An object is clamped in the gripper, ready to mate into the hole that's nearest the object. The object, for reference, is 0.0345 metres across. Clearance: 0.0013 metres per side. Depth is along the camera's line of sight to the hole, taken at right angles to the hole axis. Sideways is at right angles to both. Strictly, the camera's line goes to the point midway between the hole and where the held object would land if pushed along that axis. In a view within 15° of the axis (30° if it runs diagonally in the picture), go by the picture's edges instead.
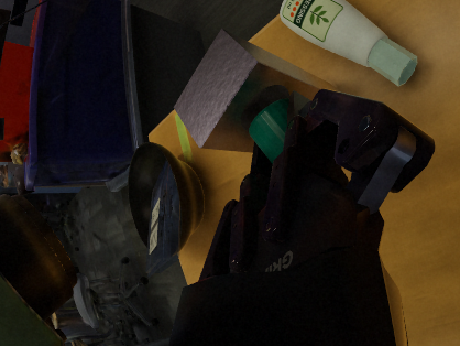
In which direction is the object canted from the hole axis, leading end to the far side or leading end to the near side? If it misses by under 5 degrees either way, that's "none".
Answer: near side
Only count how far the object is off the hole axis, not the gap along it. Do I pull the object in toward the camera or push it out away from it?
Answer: Pull it in toward the camera, 2 mm.
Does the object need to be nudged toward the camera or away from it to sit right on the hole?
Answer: Toward it
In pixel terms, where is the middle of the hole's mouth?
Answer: (266, 109)
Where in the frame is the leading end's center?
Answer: (270, 116)
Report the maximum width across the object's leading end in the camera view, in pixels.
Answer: 55
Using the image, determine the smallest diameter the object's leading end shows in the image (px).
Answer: 22
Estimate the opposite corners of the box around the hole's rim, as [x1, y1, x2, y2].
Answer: [240, 84, 289, 132]
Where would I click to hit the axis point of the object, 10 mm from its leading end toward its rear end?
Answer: (280, 128)
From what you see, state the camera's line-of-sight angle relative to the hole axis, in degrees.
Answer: 56
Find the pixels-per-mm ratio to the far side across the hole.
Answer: 0.9
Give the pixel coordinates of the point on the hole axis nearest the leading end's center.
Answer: (270, 114)
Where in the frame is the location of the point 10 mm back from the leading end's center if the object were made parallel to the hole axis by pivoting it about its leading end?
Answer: (280, 126)
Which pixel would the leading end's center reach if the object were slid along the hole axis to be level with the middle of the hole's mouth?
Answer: (266, 111)
